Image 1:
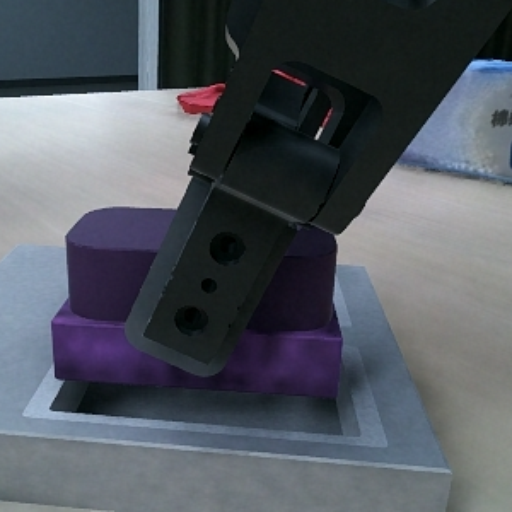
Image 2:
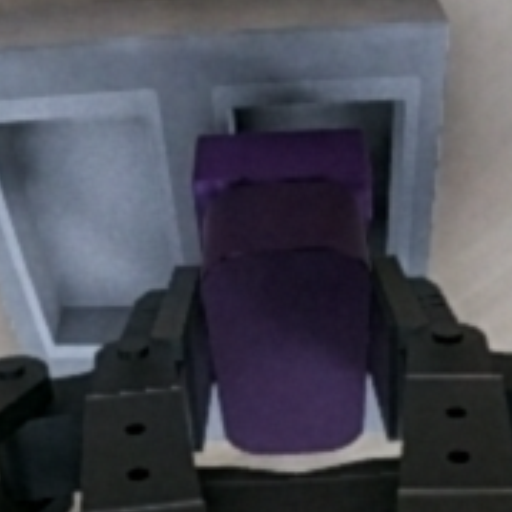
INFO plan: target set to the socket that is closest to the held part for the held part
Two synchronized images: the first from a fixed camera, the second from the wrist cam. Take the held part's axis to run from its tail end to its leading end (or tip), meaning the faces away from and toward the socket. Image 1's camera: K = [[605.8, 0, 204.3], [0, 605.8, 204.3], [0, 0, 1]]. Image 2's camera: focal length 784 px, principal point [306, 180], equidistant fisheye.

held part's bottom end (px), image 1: [200, 352]
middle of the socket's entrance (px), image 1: [208, 377]
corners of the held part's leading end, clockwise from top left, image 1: [92, 314], [324, 328], [337, 400], [53, 380]
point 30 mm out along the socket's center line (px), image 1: [213, 257]
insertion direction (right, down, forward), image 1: [-0.03, 0.95, 0.30]
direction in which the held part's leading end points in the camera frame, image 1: [-0.01, 0.95, 0.30]
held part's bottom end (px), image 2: [284, 251]
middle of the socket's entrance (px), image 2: [319, 234]
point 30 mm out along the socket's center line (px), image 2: [329, 339]
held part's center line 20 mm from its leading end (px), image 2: [288, 321]
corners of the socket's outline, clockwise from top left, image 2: [226, 107], [406, 99], [391, 332], [250, 340]
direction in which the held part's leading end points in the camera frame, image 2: [-0.06, -0.61, 0.79]
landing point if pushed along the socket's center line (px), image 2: [284, 246]
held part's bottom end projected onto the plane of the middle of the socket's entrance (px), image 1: [200, 359]

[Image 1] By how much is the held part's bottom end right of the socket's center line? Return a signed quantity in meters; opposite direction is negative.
-0.0022

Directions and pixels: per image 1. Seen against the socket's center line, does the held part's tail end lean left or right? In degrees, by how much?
1.2 deg left

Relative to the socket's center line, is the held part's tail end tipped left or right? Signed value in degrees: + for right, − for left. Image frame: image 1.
-1.2

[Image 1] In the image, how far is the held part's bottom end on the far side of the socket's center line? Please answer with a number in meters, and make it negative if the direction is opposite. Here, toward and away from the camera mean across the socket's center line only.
0.0077

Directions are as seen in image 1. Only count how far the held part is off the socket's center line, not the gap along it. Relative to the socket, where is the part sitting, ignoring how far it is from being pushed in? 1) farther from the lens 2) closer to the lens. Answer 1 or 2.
1

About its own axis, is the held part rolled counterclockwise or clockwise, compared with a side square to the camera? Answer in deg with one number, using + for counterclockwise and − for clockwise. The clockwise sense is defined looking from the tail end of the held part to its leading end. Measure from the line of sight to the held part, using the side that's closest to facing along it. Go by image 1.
-5.6
